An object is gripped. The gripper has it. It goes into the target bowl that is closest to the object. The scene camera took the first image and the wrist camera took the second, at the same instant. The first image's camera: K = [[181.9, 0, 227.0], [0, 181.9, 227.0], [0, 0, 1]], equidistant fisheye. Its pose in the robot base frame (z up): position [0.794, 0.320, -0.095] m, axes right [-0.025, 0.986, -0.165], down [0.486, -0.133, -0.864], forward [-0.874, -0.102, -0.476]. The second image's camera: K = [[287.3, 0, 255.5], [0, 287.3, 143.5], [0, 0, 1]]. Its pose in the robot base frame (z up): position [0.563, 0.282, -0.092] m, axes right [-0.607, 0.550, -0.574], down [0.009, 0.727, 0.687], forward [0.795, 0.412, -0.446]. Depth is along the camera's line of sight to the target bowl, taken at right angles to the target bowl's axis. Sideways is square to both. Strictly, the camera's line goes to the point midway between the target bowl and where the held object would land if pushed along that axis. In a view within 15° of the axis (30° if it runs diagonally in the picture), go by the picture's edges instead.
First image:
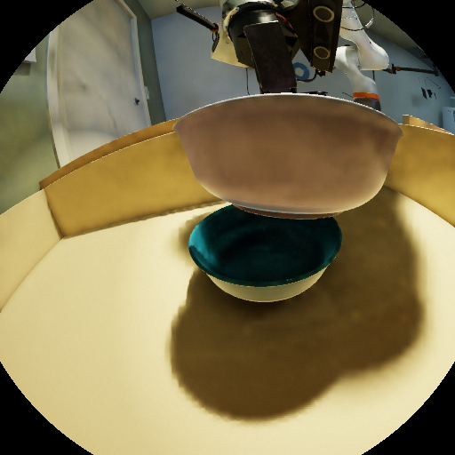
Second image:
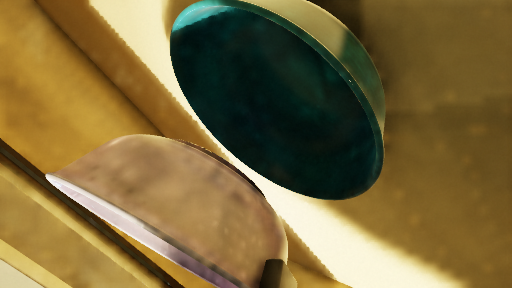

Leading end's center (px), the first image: (288, 198)
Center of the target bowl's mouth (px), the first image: (264, 227)
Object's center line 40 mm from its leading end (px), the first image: (288, 128)
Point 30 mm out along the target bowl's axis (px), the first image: (261, 189)
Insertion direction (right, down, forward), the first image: [0.17, 0.86, 0.48]
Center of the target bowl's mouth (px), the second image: (260, 121)
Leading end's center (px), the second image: (212, 179)
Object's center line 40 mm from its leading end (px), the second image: (167, 249)
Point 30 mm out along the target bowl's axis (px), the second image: (222, 164)
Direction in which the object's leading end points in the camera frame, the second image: [0.45, -0.76, 0.47]
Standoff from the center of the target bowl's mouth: 3.06 cm
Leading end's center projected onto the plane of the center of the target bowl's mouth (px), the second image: (246, 140)
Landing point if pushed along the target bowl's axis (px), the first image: (288, 242)
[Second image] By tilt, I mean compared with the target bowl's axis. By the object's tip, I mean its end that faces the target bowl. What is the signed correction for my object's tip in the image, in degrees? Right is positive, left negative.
7.9°
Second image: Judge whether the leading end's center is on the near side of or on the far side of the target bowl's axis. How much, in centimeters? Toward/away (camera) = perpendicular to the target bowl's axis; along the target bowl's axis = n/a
Far side, 2.73 cm
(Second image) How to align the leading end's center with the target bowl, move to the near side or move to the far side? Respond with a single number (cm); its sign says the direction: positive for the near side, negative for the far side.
+2.73
